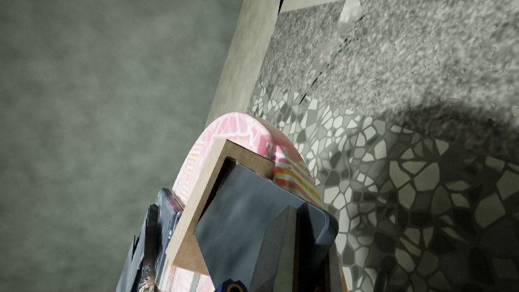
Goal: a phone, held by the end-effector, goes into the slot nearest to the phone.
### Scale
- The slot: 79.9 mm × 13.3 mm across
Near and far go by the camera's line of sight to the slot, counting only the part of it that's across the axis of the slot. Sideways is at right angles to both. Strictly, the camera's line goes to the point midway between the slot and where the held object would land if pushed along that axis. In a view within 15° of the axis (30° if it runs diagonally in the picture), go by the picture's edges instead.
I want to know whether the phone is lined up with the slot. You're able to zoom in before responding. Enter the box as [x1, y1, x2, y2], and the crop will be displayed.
[180, 120, 320, 260]
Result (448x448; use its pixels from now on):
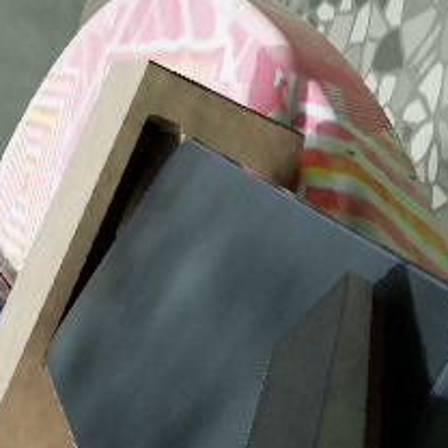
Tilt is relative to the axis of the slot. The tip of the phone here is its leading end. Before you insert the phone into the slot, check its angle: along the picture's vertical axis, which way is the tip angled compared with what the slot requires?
Up
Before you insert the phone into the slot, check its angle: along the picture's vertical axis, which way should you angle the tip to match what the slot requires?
Down
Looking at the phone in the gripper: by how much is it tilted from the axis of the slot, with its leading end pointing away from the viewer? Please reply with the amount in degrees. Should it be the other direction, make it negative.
1
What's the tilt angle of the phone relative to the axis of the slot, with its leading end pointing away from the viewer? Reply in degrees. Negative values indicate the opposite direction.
1
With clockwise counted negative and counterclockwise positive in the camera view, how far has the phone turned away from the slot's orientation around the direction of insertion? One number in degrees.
-8°
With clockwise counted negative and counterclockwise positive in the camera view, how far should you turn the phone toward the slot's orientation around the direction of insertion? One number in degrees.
+8°
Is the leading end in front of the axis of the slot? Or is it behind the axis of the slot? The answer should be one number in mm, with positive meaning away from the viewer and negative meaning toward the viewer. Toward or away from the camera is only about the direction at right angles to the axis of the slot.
0
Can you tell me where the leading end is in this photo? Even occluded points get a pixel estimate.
(123, 249)
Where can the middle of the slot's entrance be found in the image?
(115, 245)
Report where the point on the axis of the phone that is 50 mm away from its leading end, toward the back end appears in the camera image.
(167, 303)
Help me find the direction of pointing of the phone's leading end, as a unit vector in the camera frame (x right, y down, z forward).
[-0.33, -0.10, 0.94]
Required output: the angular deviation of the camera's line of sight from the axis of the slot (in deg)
19 deg
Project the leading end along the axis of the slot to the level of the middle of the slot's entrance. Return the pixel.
(115, 245)
